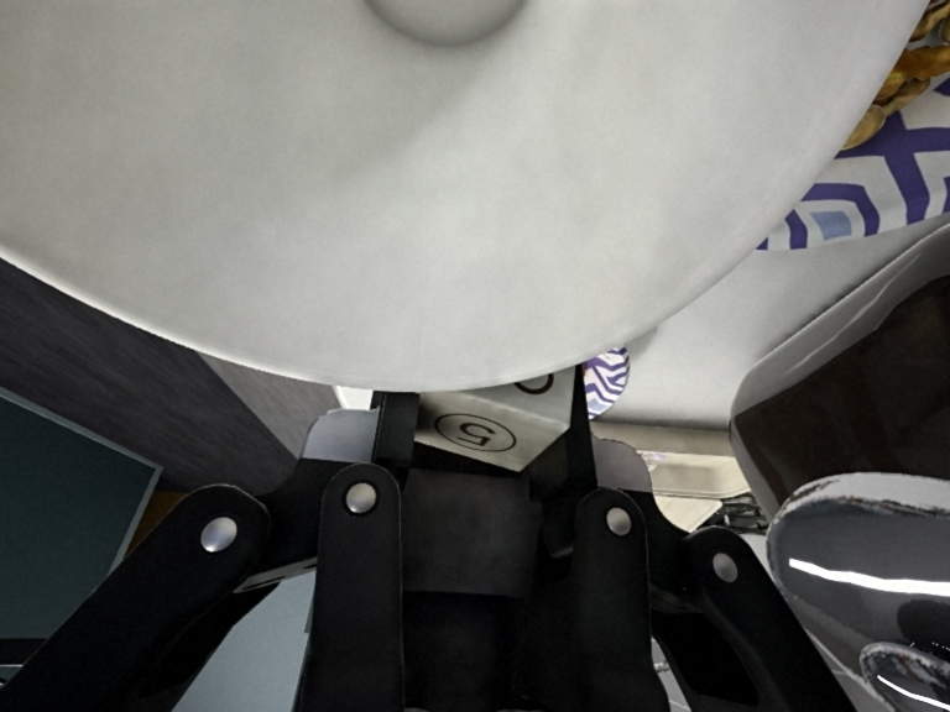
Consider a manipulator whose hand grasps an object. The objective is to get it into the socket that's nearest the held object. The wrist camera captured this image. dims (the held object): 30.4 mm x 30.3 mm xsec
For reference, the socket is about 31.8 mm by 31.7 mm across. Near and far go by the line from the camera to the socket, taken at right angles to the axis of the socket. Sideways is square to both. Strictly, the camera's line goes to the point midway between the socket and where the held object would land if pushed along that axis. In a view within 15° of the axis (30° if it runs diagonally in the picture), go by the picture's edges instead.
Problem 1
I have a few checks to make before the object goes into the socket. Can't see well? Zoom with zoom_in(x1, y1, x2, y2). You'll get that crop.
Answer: zoom_in(360, 300, 610, 550)
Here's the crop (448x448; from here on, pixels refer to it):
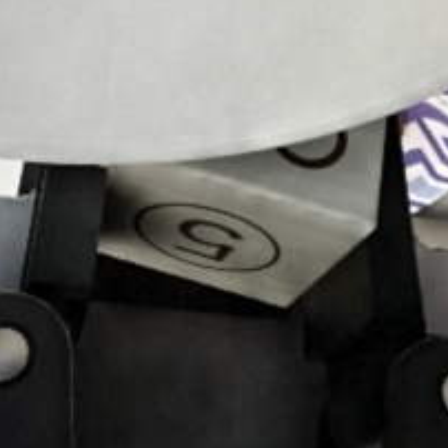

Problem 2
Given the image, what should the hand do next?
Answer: Roll the object 10 degrees anticlockwise, as seen from its tail end. Then slide it straight in.

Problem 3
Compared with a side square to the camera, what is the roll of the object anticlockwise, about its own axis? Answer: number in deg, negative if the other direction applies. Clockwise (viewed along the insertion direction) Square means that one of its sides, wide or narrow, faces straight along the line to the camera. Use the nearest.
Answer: 12

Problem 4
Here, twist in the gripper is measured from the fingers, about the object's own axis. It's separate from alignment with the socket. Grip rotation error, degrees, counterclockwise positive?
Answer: -10°

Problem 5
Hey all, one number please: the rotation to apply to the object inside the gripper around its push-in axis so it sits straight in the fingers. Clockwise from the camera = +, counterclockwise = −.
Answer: -10°
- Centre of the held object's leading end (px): [206, 182]
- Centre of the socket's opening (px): [194, 212]
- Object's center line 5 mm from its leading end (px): [214, 167]
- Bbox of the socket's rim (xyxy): [81, 113, 290, 321]
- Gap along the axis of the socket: 10.9 mm
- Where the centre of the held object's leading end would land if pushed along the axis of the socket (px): [192, 210]
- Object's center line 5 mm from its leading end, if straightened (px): [214, 168]
